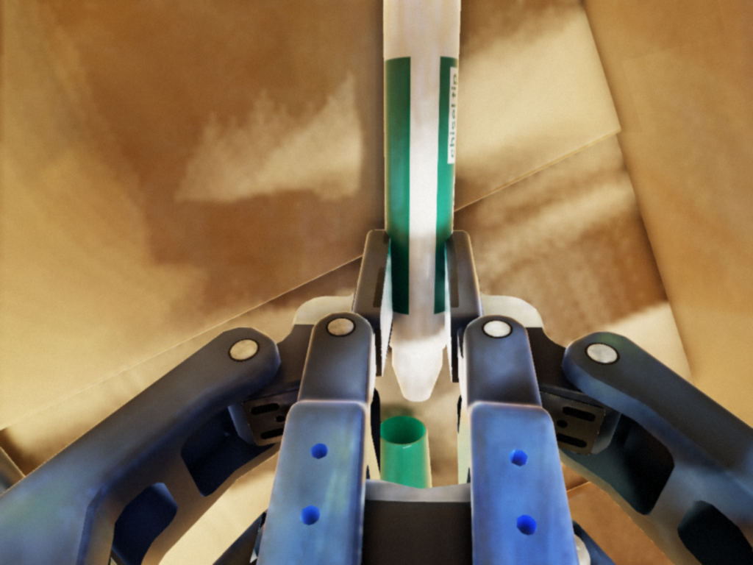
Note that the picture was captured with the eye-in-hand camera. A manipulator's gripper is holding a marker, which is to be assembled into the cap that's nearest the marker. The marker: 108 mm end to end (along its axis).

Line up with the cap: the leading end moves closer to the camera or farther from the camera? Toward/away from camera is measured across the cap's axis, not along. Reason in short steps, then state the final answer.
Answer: Leading end at (416, 394), cap at (402, 429)
Gap along the axis ≈ 18.1 mm
Pushed straight in, it lands at (417, 445)
Its miss has a component of 15.8 px closer to the camera
Scale that way ≈ 2.01 px/mm
Offset = 15.8 / 2.01 = 7.9 mm
Answer: farther

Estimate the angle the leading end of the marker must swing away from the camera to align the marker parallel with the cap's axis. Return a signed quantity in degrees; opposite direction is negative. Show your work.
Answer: If it were straight, the marker would be seen about 58° from end-on
It's seen about 60° from end-on
Its rear end leans 60 - 58 = 2° farther from the camera, so its leading end points closer to the camera
Answer: 2

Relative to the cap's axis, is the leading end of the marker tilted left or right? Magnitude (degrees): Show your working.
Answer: Leading end at (416, 394)
50 mm back along its center line: (418, 226)
If it were straight, that would be at (414, 228)
The difference has a component of 4.0 px right
At about 3.82 px/mm, that's 4.0 / 3.82 = 1.0 mm
Its rear end leans asin(1.0 / 50) = 1° that way, so its leading end points left
Answer: left, 1°

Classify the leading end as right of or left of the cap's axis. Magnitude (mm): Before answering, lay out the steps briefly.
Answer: Leading end at (416, 394), cap at (402, 429)
Gap along the axis ≈ 18.1 mm
Pushed straight in, it lands at (417, 445)
Its miss has a component of 14.8 px right
Scale that way ≈ 3.18 px/mm
Offset = 14.8 / 3.18 = 4.7 mm
Answer: right, 4.7 mm

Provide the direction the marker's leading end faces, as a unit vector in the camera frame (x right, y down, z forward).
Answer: [0.01, 0.96, 0.29]

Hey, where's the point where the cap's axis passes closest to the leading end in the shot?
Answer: (400, 380)
